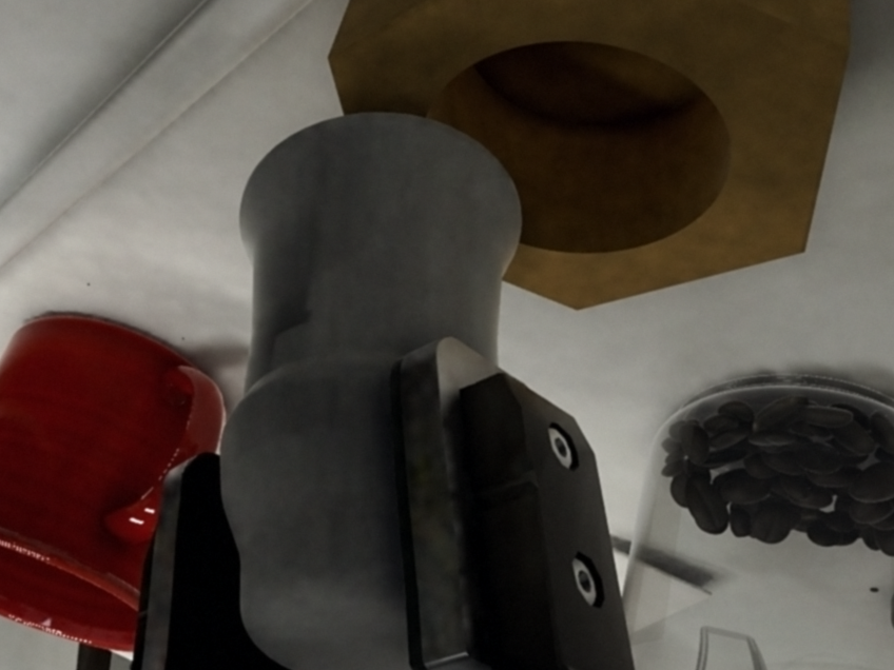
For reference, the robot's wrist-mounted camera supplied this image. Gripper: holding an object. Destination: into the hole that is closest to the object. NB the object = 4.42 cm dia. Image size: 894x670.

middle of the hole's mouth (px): (568, 159)
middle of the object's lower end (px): (378, 220)
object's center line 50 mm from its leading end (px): (366, 492)
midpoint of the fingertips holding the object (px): (348, 430)
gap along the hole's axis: 14.7 mm
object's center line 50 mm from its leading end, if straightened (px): (291, 501)
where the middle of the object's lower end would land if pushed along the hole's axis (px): (398, 154)
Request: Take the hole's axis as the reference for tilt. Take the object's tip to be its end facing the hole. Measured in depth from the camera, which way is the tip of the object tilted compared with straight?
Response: Away from the camera
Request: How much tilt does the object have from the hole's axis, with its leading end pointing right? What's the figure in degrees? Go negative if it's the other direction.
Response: -11
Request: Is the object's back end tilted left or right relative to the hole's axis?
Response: right
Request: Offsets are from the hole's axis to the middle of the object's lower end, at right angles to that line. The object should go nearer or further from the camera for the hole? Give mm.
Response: Nearer, 7.2 mm.
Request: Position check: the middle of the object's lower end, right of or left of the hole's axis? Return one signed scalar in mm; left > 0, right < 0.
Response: 26.5
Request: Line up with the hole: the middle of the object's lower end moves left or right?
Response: right
